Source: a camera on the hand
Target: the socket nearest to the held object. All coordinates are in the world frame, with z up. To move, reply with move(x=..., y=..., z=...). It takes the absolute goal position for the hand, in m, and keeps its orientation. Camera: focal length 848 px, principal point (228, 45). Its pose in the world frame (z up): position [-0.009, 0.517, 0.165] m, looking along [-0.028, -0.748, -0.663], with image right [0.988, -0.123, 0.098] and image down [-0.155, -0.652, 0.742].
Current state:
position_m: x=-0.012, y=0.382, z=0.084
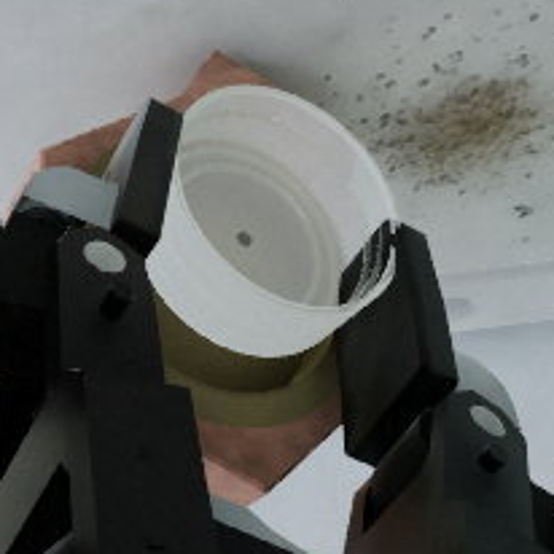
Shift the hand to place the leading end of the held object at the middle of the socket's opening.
move(x=-0.016, y=0.380, z=0.086)
